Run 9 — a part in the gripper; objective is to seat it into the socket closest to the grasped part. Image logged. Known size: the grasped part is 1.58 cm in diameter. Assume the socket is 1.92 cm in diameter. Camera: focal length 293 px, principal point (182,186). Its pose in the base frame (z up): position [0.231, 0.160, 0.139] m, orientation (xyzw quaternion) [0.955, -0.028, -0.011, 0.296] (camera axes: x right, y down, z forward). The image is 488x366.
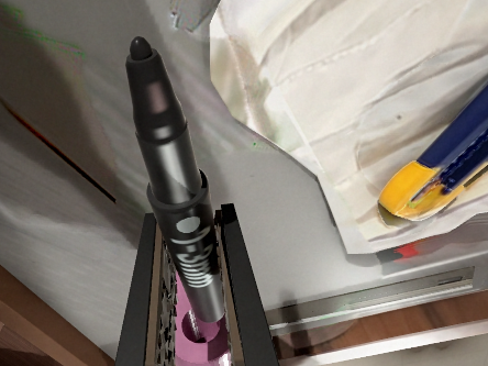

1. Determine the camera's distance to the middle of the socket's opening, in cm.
16.0 cm
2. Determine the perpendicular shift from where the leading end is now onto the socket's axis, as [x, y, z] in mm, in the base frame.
[-5.8, -0.6, 0.5]
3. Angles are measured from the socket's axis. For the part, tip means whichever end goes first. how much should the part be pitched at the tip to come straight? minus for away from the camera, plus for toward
+14°
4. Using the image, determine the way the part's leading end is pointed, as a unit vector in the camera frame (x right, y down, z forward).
[0.16, 0.65, 0.74]
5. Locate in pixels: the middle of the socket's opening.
(200,323)
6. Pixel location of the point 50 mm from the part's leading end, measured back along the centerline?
(196,257)
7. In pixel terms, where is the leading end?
(209,306)
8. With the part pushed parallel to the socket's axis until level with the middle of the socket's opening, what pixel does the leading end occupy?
(212,321)
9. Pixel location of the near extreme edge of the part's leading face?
(213,323)
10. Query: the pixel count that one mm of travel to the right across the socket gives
2.0
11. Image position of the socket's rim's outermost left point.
(181,328)
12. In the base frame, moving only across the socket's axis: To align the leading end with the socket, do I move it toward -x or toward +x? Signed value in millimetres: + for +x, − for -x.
-5.8
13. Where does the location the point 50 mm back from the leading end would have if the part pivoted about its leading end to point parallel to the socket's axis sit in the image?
(194,228)
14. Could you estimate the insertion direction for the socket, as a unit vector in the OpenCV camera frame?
[0.16, 0.81, 0.56]
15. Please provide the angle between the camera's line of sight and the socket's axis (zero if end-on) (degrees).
31°
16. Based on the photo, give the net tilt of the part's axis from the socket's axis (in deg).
14°
